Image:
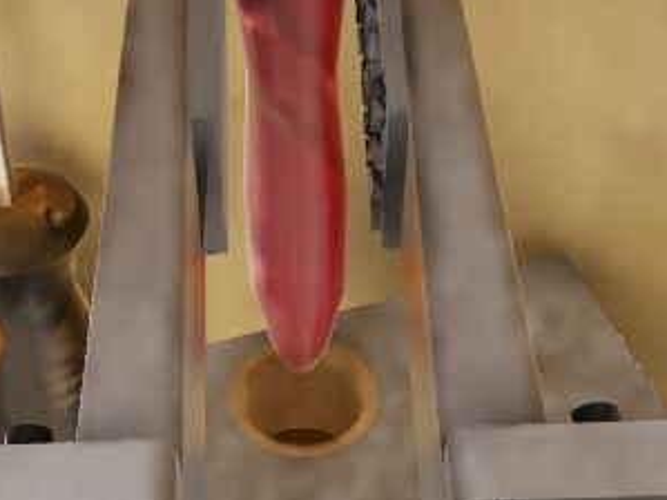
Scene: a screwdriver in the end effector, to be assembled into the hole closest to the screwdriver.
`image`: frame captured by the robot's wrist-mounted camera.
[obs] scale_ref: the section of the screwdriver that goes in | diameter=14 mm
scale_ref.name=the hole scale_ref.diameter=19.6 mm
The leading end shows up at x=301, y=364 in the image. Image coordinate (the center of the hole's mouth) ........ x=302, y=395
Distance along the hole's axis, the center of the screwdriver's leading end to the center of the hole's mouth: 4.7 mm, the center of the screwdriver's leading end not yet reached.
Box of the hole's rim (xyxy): [239, 347, 366, 445]
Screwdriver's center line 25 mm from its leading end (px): x=296, y=241
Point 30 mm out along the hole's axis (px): x=301, y=258
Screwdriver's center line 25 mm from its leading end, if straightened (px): x=300, y=249
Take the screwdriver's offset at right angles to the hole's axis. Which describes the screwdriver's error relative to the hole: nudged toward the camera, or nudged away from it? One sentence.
It's nudged away from the camera.
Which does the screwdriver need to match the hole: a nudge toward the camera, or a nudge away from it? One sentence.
It needs a nudge toward the camera.
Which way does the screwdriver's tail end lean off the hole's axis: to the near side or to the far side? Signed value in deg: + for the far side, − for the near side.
4
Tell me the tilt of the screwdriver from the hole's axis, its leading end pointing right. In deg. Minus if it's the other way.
1
